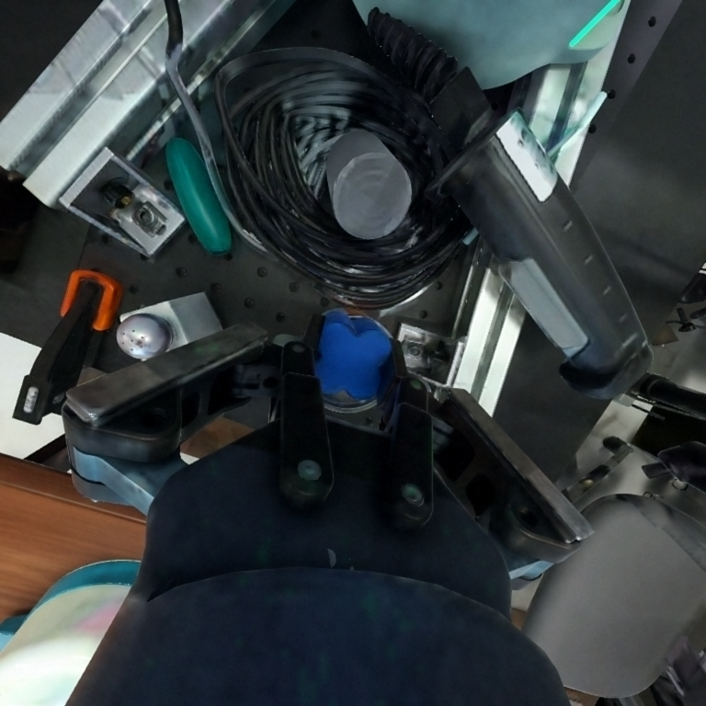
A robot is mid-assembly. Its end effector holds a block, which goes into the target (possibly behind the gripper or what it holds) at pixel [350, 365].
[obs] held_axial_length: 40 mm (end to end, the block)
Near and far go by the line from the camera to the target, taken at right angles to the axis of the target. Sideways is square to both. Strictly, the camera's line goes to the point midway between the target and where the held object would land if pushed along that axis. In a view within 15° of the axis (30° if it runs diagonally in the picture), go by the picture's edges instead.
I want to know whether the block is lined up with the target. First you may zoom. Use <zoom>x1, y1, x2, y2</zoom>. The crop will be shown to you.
<zoom>200, 220, 440, 460</zoom>
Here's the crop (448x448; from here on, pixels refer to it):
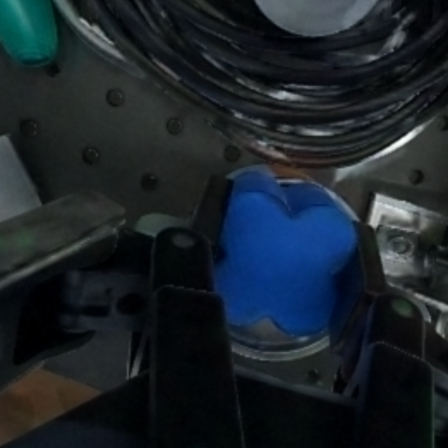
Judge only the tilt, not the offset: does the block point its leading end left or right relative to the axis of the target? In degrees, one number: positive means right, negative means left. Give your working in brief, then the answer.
Leading end at [273, 231]
30 mm back along its center line: [277, 256]
If it were straight, that would be at [283, 254]
The difference has a component of 5.7 px left
At about 3.61 px/mm, that's 5.7 / 3.61 = 1.6 mm
Its back end leans asin(1.6 / 30) = 3° that way, so its leading end points right
Answer: 3
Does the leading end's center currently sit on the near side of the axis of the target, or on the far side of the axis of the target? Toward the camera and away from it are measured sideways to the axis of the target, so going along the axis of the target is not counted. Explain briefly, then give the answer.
Leading end at [273, 231], target at [280, 272]
Gap along the axis ≈ 2.1 mm
Pushed straight in, it lands at [272, 230]
Its miss has a component of 42.0 px to the near side
Scale that way ≈ 2.88 px/mm
Offset = 42.0 / 2.88 = 14.6 mm
Answer: near side
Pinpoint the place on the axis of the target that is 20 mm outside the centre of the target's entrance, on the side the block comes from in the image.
[287, 291]
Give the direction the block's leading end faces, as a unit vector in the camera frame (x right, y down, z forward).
[-0.06, -0.26, 0.96]
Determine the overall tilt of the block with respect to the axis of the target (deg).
3
